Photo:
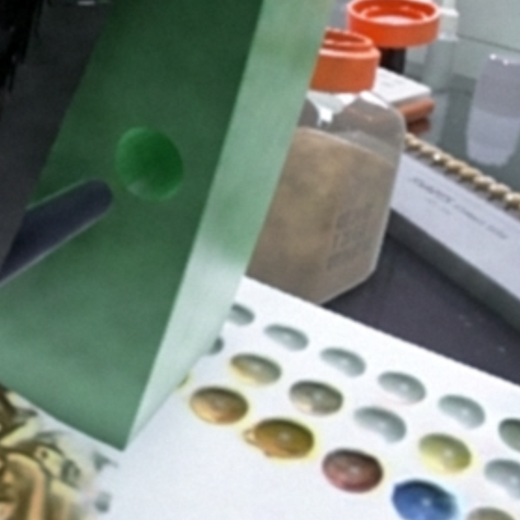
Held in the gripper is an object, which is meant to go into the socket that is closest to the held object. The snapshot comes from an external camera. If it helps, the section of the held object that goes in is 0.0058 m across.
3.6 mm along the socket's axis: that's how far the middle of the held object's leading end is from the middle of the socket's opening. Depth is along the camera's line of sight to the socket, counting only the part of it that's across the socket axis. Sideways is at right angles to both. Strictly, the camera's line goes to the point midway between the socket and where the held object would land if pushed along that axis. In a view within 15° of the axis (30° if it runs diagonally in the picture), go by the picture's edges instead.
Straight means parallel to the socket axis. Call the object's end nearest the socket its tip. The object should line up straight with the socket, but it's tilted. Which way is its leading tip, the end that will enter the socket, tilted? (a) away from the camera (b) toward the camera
b
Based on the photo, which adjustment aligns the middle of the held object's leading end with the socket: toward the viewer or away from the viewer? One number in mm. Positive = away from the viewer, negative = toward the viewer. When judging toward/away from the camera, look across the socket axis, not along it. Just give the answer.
-5.5
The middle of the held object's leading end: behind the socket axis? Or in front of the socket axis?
behind
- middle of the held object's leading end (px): [102, 192]
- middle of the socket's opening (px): [148, 165]
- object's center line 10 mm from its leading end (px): [50, 222]
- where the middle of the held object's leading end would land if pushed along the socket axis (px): [117, 183]
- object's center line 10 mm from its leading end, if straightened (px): [55, 222]
